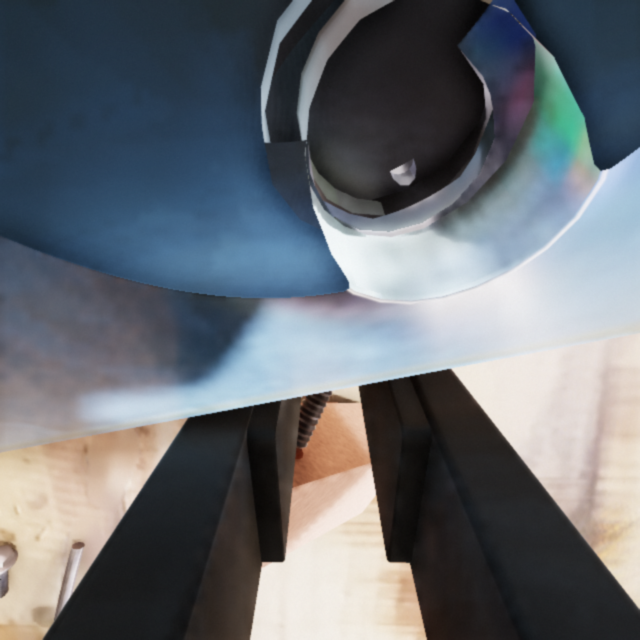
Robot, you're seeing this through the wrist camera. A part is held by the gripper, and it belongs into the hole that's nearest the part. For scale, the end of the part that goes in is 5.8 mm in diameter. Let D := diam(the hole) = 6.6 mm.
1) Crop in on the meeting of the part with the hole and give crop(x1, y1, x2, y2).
crop(250, 370, 360, 480)
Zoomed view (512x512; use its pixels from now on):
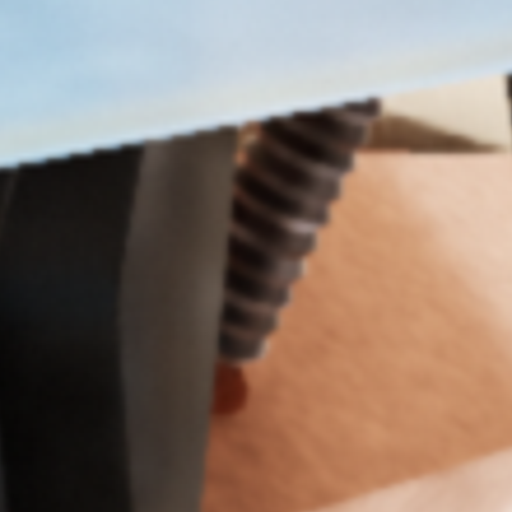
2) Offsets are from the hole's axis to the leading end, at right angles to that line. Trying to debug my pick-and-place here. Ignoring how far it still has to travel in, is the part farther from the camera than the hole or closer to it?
Farther
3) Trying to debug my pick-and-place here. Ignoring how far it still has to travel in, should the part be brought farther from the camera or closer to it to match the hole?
Closer
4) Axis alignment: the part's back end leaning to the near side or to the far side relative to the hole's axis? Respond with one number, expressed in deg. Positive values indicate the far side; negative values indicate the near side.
8.3
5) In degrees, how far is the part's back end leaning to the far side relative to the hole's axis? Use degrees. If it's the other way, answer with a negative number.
8.3
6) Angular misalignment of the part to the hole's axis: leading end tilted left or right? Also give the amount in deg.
right, 9.1 degrees
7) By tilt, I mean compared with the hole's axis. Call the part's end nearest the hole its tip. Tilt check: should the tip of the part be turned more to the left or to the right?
left
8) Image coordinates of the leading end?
[209, 340]
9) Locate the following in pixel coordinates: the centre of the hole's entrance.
[193, 364]
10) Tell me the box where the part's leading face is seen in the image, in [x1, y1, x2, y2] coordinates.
[158, 309, 260, 374]
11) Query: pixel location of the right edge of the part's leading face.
[259, 368]
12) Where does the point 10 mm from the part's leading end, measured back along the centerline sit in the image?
[294, 164]
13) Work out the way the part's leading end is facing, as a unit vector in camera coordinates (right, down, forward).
[-0.43, 0.90, 0.02]
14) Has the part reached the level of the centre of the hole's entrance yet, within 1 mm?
yes
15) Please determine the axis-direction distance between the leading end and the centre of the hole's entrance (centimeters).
0.06 cm
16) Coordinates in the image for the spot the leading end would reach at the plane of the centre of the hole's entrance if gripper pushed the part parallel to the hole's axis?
[203, 349]
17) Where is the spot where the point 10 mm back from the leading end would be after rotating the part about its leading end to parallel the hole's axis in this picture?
[315, 189]
